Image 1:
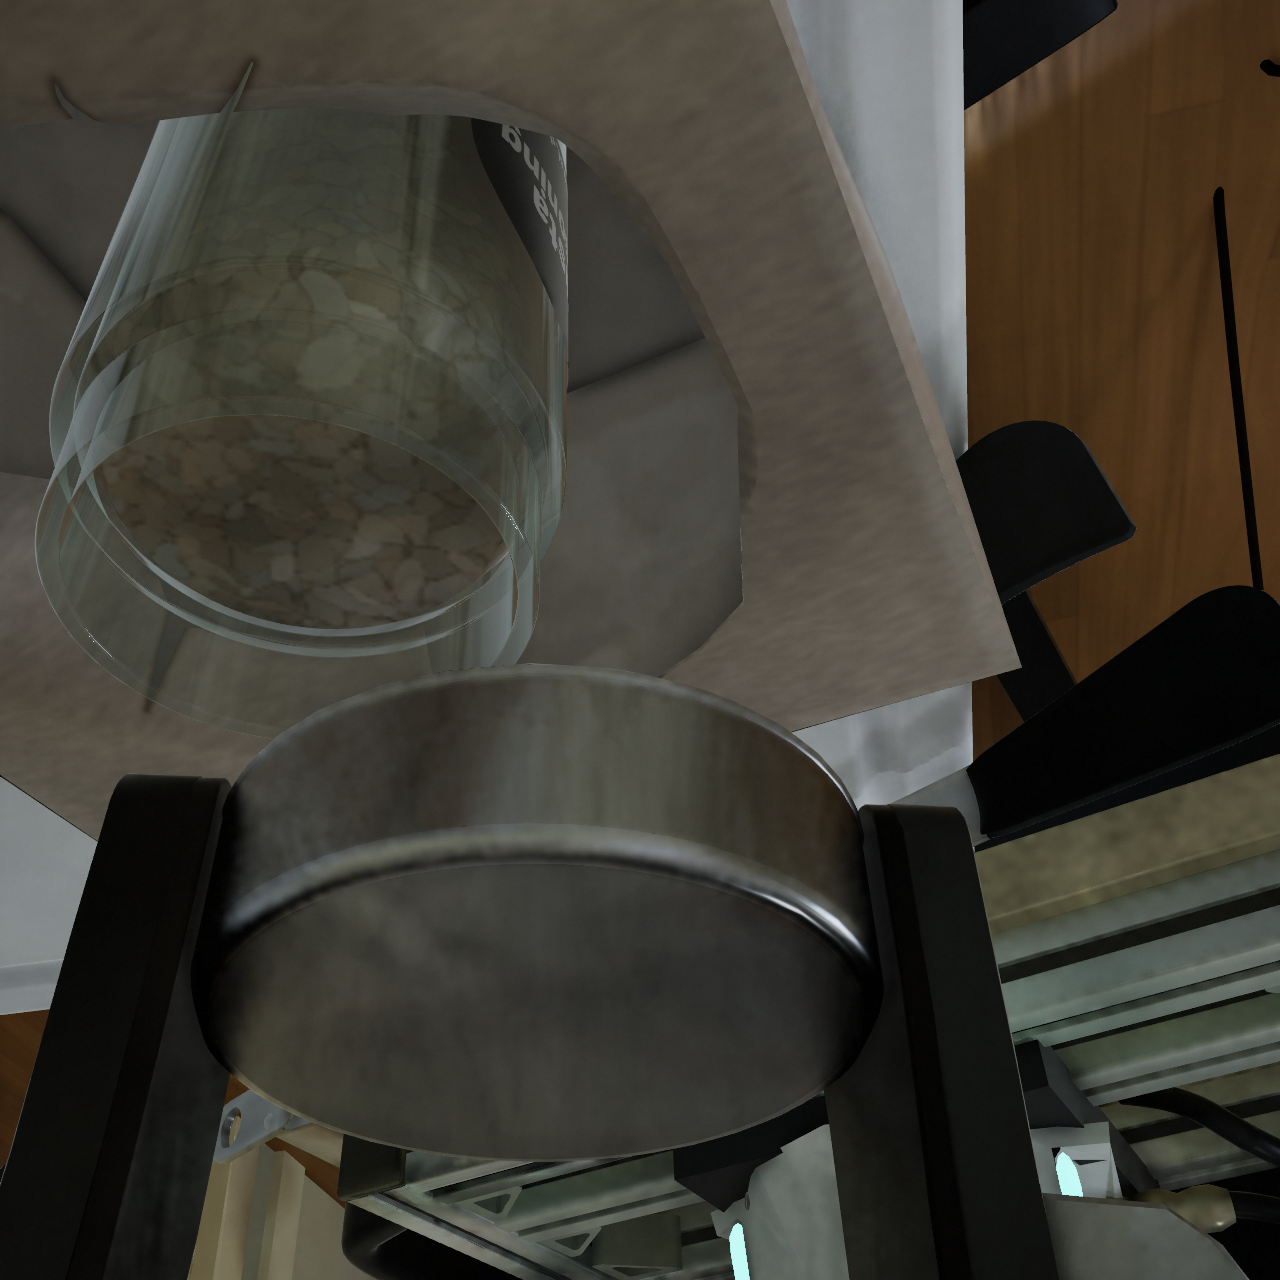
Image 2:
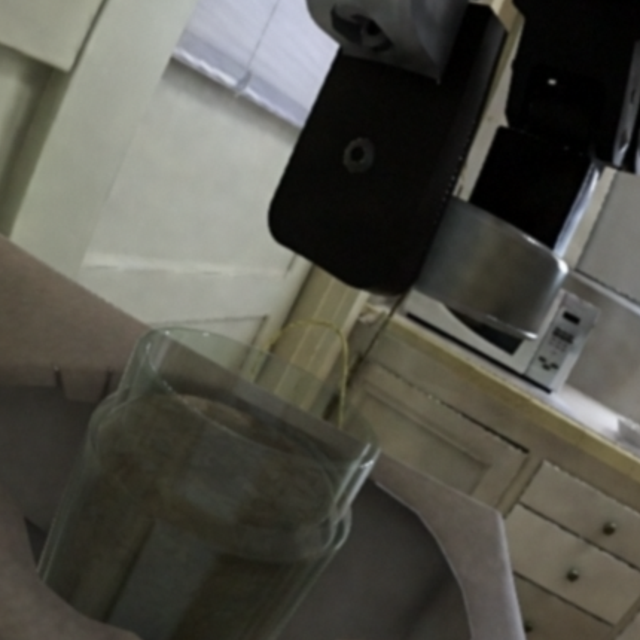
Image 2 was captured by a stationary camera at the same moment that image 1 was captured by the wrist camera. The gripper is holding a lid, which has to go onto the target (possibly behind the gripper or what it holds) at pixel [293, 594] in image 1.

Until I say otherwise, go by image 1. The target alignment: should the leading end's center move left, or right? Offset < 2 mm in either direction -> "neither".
Left
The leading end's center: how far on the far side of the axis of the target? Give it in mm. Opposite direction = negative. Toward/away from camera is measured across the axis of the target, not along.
0.8
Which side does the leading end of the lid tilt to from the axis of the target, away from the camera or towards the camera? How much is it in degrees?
Towards, 1 degree
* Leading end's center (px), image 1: (544, 865)
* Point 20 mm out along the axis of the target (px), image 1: (255, 801)
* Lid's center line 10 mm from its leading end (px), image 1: (541, 995)
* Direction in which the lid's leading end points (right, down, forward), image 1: [-0.02, -0.75, 0.66]
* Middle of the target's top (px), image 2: (263, 388)
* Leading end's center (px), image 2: (413, 278)
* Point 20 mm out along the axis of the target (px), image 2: (322, 264)
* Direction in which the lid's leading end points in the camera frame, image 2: [-0.40, 0.90, 0.19]
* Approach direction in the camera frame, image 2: [-0.40, 0.90, 0.17]
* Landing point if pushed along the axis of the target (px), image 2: (352, 400)
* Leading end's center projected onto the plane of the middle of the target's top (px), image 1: (547, 626)
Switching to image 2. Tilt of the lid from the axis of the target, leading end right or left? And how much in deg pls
0 degrees
